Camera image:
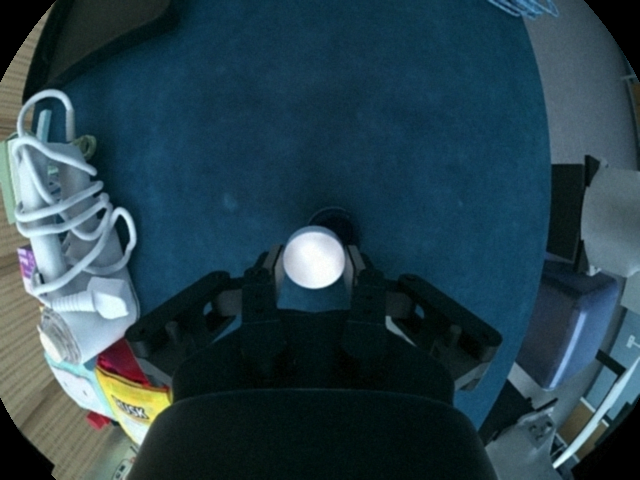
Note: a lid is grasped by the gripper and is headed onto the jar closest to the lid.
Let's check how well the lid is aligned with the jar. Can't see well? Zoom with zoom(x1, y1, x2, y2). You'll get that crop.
zoom(220, 190, 390, 360)
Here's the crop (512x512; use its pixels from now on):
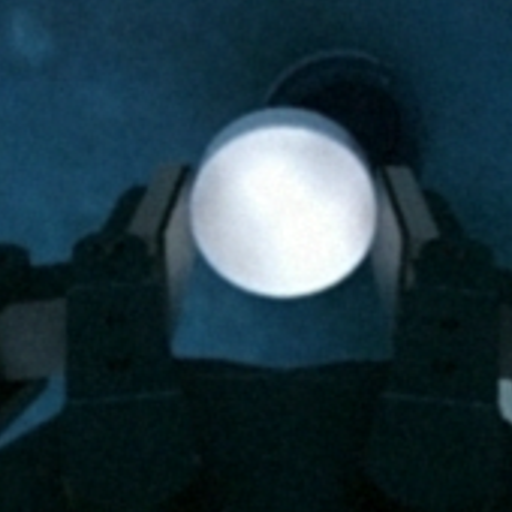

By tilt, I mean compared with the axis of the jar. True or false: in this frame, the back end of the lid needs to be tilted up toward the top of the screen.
True

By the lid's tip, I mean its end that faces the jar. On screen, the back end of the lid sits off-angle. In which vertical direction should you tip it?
Up

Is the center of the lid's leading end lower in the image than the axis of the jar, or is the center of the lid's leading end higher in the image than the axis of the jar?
Lower

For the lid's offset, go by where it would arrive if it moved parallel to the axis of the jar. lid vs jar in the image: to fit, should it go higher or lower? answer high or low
high

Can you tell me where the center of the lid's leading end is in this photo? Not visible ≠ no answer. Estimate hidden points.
[284, 193]

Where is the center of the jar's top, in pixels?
[348, 151]

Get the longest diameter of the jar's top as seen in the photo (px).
160 px

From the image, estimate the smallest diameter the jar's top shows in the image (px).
152 px

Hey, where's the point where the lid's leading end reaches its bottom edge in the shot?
[284, 272]

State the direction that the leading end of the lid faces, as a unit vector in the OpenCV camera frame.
[-0.01, -0.33, 0.94]

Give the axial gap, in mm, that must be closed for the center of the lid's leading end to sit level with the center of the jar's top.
Unclear when looking along the axis: about 0 to 14 mm. A side view would help.

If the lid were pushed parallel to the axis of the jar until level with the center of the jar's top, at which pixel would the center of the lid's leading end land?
[284, 189]

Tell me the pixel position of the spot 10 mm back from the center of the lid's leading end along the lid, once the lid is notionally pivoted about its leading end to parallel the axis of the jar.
[284, 206]
